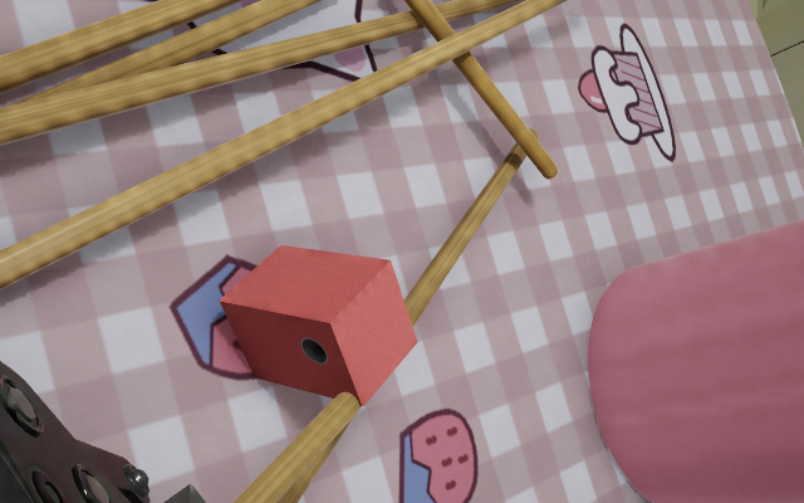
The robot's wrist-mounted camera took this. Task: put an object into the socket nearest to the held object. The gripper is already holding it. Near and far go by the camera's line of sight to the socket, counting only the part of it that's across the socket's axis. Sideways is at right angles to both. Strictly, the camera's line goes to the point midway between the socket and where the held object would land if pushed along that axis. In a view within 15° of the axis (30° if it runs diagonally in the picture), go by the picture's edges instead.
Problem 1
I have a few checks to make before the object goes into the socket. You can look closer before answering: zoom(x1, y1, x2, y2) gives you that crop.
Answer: zoom(200, 203, 500, 503)
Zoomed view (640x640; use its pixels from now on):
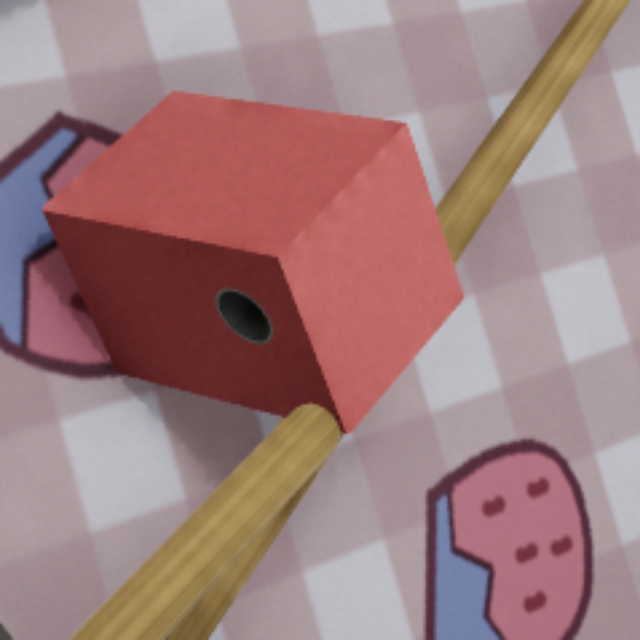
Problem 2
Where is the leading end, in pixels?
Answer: (320, 422)
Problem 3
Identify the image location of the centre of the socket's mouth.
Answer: (244, 316)
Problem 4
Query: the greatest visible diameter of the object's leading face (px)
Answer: 56
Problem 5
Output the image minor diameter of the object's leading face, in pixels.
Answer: 37
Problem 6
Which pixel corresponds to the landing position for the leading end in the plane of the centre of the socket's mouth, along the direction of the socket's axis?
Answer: (375, 359)
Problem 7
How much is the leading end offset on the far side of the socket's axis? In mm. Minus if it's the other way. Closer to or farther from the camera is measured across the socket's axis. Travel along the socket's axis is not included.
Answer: -10.4
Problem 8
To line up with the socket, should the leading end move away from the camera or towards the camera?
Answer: away
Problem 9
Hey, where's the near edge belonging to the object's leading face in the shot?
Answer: (334, 408)
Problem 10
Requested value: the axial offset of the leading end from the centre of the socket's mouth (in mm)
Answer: 9.0
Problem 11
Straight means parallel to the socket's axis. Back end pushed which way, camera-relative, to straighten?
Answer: Away from the camera.
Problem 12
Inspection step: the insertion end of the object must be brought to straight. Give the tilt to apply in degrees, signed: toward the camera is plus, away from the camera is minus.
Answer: 11°
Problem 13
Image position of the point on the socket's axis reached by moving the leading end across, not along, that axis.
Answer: (188, 374)
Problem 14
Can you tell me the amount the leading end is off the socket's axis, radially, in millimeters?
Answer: 16.1
